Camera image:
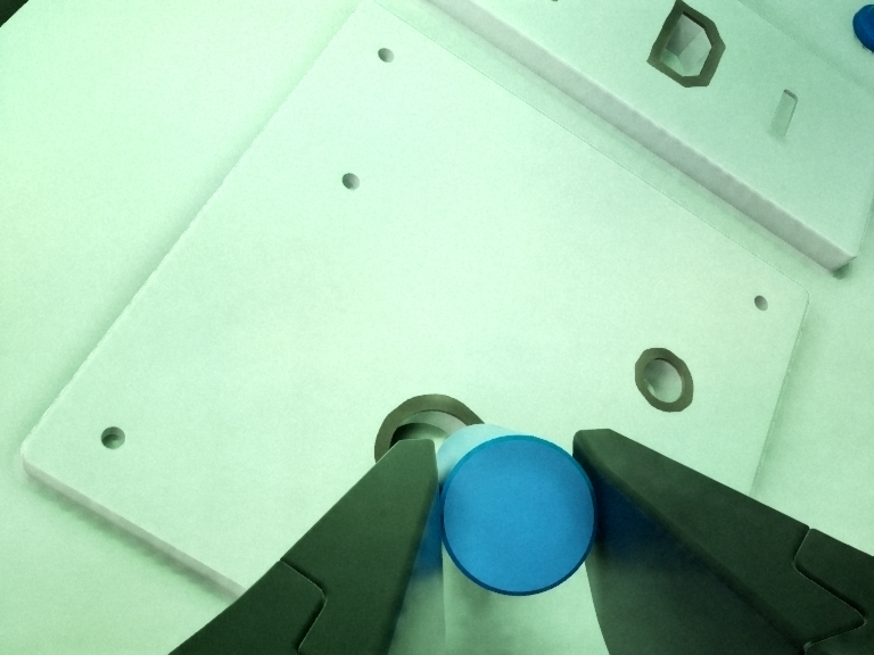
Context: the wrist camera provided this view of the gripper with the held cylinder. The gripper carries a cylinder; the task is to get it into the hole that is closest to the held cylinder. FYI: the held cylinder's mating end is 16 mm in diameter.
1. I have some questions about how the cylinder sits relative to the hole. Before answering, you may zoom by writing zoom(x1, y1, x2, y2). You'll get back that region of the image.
zoom(240, 115, 780, 655)
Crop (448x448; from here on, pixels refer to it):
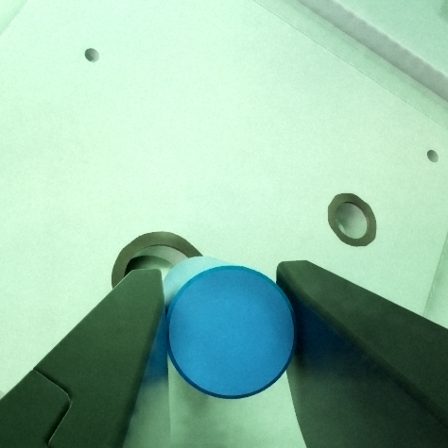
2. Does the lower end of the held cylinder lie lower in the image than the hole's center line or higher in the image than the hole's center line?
lower
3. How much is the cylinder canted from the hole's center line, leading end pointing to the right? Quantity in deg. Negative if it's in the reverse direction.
18
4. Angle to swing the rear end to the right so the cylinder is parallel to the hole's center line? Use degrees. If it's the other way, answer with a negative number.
18
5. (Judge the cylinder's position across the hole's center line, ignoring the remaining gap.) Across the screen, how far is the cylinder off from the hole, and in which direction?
3 mm to the right
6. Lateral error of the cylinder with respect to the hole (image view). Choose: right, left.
Right
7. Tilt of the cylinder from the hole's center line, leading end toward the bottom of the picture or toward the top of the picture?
up
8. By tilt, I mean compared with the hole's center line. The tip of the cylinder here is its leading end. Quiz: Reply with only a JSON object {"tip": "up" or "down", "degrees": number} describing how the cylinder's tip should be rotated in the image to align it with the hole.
{"tip": "down", "degrees": 18}
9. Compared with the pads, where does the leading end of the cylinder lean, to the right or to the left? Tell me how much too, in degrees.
0 deg
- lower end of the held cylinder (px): [202, 300]
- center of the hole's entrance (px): [164, 285]
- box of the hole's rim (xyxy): [123, 244, 204, 328]
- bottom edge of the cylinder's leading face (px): [202, 344]
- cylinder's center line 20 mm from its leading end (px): [211, 309]
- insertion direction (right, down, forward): [-0.34, 0.37, 0.87]
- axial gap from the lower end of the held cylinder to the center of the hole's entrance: 12 mm
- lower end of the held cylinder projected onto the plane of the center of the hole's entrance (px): [178, 314]
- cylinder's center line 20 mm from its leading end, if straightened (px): [250, 271]
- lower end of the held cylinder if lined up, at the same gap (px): [187, 269]
